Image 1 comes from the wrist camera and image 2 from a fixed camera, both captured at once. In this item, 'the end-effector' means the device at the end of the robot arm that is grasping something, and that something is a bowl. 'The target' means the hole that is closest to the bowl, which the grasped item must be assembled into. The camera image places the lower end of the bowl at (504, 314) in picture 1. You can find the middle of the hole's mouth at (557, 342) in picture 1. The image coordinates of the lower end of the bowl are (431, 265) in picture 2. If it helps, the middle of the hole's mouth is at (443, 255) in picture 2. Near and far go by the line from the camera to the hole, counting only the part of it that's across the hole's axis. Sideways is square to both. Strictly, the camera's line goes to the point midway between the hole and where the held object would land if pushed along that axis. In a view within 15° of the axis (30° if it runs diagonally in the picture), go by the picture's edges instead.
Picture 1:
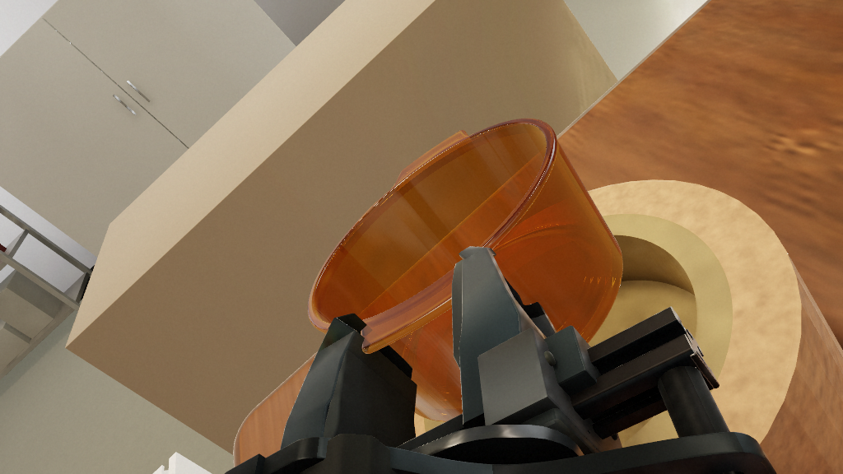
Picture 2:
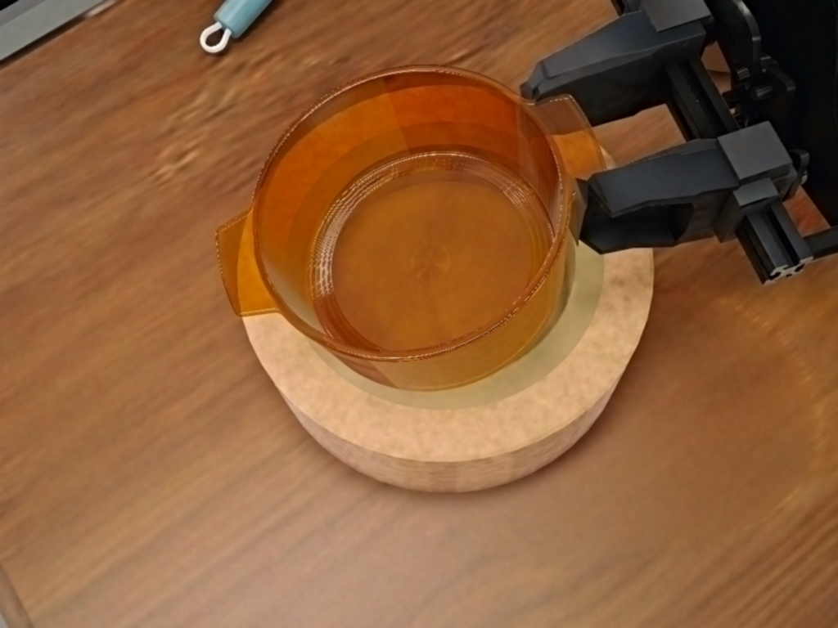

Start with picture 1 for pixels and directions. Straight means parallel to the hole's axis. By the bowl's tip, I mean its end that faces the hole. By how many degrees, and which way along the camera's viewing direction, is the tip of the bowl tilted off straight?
7.4° toward the camera

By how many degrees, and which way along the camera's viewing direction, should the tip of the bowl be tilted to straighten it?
7.4° away from the camera

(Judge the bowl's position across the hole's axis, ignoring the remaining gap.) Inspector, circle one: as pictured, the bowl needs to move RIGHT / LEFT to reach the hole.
Right

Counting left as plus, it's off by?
5.8 mm

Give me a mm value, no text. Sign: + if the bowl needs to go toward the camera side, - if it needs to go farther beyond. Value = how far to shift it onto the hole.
8.7

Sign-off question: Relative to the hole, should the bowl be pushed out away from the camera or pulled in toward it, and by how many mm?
In toward the camera, 8.7 mm
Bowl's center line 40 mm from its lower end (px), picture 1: (423, 217)
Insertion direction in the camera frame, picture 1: [0.61, 0.63, 0.47]
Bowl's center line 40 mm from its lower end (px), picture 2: (404, 203)
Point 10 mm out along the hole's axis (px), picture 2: (442, 241)
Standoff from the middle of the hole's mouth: 14.5 mm
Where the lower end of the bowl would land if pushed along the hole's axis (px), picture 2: (433, 284)
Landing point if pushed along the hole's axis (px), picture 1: (530, 341)

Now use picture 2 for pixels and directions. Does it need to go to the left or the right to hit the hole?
right

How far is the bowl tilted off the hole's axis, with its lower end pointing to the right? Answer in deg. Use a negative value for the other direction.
8.0

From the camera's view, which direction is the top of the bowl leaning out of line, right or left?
Left
